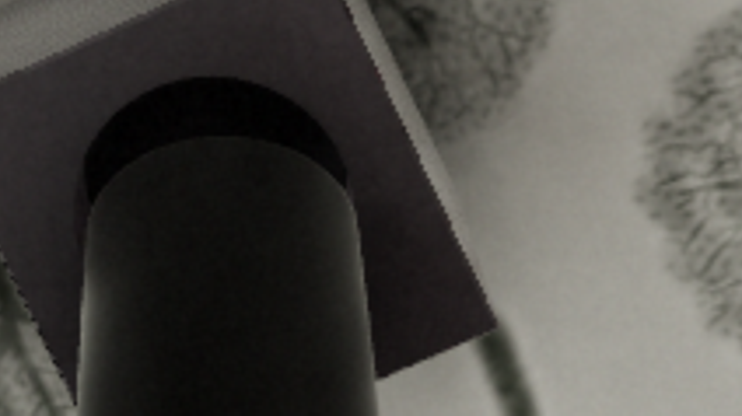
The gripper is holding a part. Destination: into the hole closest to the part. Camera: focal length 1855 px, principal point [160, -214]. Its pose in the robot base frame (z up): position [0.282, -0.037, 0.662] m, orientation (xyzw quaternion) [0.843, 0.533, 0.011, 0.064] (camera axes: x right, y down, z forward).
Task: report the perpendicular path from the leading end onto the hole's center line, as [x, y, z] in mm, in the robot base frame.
[-0.2, -0.8, 0.0]
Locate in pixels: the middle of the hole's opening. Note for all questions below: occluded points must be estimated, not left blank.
[212, 212]
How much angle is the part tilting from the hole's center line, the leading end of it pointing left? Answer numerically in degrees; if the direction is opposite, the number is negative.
3
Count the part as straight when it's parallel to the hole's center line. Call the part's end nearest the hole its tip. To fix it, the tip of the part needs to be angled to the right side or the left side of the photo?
It needs to be angled to the right side.
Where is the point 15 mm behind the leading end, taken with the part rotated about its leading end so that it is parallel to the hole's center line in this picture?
[218, 319]
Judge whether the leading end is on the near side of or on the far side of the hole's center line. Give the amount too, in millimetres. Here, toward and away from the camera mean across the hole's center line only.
Near side, 0.2 mm
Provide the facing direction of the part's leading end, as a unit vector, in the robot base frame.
[-0.38, 0.14, -0.91]
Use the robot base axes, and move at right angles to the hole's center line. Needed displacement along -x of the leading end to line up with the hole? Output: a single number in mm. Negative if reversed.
0.2
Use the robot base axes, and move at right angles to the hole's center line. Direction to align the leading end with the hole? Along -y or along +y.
-y
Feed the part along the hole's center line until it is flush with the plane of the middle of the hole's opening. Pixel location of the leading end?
[223, 210]
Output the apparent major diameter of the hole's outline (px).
281 px
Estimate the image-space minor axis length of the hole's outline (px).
268 px
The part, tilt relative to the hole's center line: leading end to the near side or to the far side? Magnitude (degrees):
Near side, 24°
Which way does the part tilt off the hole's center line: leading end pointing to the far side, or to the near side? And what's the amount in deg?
Near side, 24°
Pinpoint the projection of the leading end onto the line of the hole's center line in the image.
[211, 240]
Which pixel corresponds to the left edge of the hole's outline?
[73, 203]
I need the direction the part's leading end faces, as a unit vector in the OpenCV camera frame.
[0.01, -0.51, 0.86]
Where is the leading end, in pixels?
[222, 238]
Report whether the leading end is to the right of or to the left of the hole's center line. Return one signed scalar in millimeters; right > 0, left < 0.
0.8
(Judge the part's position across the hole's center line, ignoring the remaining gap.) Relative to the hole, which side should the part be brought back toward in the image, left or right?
Left
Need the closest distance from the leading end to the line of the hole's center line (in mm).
0.8 mm
